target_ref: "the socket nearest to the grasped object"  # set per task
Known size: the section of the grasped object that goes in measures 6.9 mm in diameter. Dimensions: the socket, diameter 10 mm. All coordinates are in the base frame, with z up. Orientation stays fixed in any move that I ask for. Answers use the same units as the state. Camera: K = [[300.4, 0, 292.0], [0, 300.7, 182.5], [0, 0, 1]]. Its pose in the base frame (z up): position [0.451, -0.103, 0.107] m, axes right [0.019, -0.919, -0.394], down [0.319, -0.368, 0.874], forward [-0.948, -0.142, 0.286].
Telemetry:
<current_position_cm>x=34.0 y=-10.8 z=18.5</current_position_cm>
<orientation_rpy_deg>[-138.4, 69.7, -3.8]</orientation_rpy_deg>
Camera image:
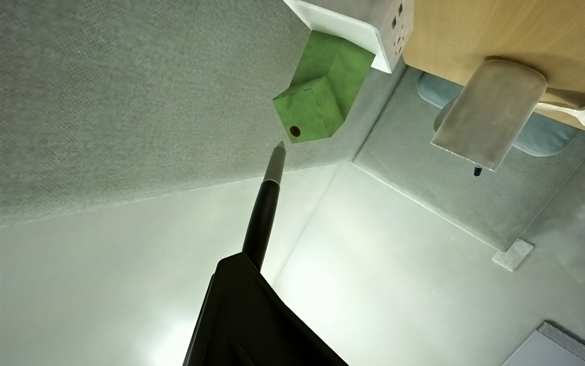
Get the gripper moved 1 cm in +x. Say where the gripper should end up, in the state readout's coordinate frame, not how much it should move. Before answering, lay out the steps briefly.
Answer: Now at x=34.0 y=-10.8 z=18.5
Move by x=1.0 y=0.0 z=0.0
x: 34.0 + 1.0 = 35.0
y: -10.8 + 0.0 = -10.8
z: 18.5 + 0.0 = 18.5
So: x=35.0 y=-10.8 z=18.5
